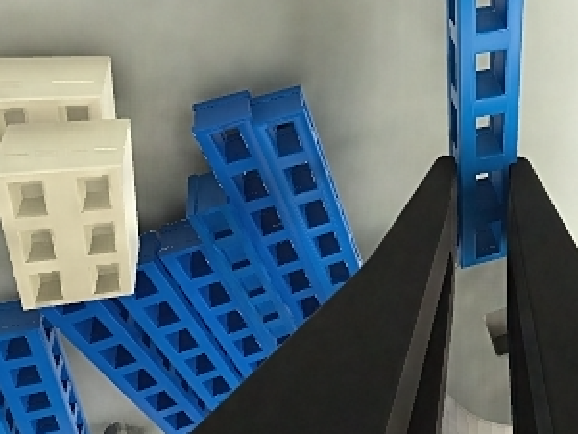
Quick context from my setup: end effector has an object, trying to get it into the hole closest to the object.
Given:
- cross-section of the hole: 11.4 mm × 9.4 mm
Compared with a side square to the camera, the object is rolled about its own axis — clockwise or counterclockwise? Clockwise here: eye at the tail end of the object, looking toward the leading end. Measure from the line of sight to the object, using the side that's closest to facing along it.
counterclockwise
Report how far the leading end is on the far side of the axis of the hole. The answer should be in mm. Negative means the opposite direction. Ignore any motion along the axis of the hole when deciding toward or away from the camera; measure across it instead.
0
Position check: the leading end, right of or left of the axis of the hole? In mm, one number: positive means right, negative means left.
-7
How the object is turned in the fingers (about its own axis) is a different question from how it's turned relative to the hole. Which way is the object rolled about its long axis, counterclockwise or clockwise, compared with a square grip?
counterclockwise
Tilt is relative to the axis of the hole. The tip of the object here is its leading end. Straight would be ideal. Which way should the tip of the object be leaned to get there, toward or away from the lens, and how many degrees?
Away from the lens, 8°
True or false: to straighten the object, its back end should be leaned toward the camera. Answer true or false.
true
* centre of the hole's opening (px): (514, 326)
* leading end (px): (481, 246)
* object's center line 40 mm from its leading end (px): (483, 65)
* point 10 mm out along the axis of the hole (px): (516, 302)
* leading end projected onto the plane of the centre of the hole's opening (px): (481, 327)
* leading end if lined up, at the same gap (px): (520, 245)
